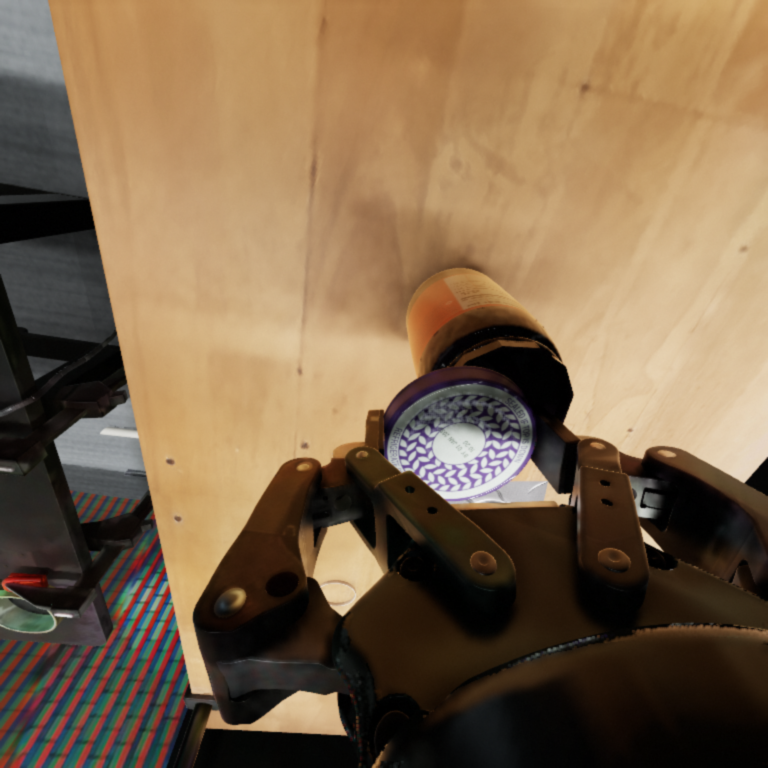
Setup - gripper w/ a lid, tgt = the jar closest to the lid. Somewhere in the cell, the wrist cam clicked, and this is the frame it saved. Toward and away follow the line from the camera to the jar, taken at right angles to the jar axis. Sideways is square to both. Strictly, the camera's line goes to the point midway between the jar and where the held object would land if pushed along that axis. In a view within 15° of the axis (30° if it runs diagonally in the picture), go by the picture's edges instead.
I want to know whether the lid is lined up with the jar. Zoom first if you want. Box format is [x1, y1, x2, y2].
[300, 220, 710, 630]
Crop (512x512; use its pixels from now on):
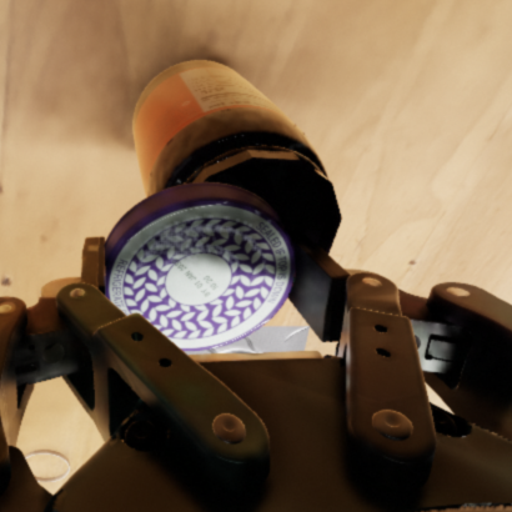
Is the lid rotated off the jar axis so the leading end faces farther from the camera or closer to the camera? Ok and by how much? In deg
closer, 1°
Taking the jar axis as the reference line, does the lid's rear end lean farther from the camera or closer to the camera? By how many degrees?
farther, 1°
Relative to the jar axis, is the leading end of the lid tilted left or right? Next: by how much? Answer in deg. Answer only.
left, 1°
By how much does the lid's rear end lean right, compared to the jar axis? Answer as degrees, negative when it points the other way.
+1
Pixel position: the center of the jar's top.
(256, 233)
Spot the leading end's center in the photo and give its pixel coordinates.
(193, 265)
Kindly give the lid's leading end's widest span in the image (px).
191 px
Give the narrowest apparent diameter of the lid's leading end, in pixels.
149 px
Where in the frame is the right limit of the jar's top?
(339, 201)
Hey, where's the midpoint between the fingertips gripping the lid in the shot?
(186, 250)
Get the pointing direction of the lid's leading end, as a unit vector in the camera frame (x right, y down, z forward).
[-0.03, -0.49, 0.87]
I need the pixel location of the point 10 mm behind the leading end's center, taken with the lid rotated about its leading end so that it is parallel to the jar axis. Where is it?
(198, 283)
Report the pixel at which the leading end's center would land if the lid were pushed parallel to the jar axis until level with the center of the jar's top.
(190, 253)
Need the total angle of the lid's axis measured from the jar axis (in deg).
1°
